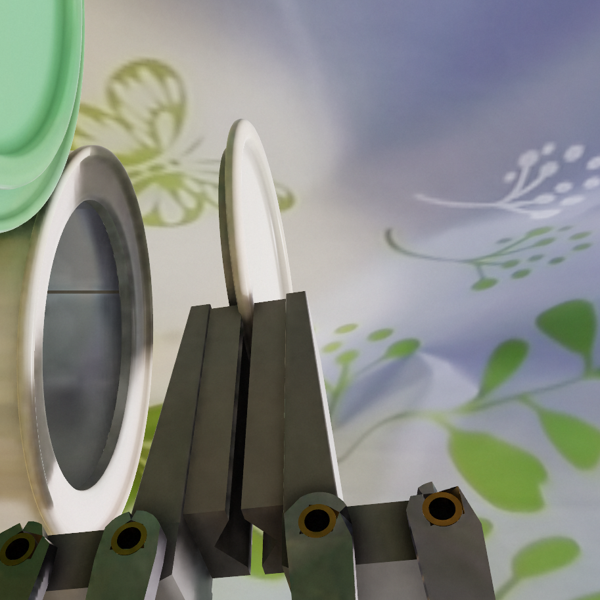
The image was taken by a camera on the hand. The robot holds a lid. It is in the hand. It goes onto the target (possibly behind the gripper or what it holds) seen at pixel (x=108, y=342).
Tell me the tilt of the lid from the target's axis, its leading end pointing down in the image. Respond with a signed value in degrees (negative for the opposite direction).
8
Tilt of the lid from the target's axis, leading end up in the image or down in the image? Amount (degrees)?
down, 8°
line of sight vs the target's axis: 73°
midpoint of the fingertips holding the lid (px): [257, 343]
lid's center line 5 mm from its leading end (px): [268, 273]
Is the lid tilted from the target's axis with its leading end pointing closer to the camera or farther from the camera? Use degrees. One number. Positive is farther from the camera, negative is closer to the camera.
4
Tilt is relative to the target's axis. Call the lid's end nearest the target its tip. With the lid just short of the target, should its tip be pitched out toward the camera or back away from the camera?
Out toward the camera
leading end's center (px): [251, 275]
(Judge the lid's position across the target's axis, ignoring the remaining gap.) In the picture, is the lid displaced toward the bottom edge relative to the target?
No
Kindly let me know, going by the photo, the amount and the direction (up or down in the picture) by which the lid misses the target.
Up, 19 mm
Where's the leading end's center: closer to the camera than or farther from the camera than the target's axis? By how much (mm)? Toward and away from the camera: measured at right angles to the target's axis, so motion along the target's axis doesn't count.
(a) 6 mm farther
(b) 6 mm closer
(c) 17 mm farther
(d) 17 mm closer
c
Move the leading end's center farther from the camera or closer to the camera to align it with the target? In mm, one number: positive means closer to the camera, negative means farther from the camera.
17
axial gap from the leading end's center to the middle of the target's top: 36 mm
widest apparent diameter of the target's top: 405 px
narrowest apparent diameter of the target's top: 122 px
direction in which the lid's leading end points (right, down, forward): [-0.98, 0.14, 0.14]
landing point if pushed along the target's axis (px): [127, 275]
